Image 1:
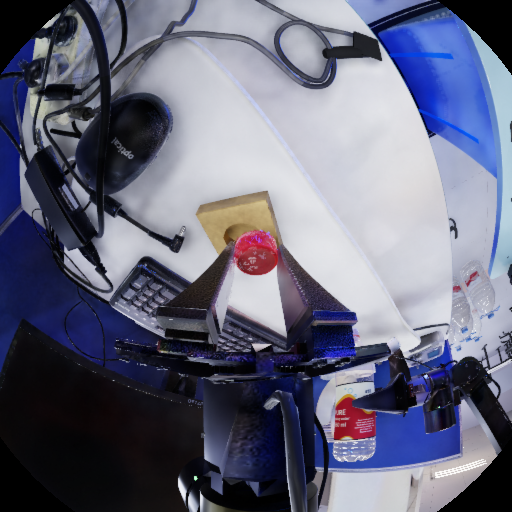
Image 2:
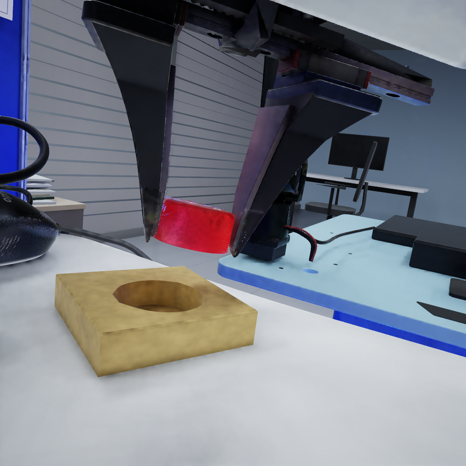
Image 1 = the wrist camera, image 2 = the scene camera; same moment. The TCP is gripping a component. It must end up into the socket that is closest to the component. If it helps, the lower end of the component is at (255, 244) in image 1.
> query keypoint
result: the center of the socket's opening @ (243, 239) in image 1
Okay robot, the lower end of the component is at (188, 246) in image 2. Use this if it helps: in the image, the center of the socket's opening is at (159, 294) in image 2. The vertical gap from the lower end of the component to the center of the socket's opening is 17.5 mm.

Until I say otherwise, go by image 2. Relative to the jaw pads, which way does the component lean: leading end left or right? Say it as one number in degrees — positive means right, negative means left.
-1
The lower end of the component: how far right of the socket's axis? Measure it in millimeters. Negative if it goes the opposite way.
9.6
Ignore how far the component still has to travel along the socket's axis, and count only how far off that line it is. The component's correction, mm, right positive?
-9.6 mm
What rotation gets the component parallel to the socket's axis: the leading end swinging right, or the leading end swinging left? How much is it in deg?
right, 7 degrees
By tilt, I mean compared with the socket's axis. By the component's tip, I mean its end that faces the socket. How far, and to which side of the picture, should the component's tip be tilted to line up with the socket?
7° to the right
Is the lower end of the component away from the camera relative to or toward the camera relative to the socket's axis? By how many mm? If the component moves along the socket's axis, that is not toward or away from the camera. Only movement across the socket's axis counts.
away, 13.6 mm
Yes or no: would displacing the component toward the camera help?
Yes
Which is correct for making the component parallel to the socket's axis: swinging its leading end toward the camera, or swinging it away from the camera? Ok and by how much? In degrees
away, 5 degrees
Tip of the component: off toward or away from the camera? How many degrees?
Toward, 5°
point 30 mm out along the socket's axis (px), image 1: (237, 265)
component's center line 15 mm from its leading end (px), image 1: (255, 258)
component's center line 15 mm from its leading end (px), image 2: (196, 211)
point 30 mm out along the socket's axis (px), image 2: (166, 220)
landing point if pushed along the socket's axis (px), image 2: (184, 285)
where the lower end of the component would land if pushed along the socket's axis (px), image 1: (257, 230)
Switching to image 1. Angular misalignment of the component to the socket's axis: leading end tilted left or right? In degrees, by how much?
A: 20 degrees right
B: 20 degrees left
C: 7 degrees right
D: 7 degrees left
D
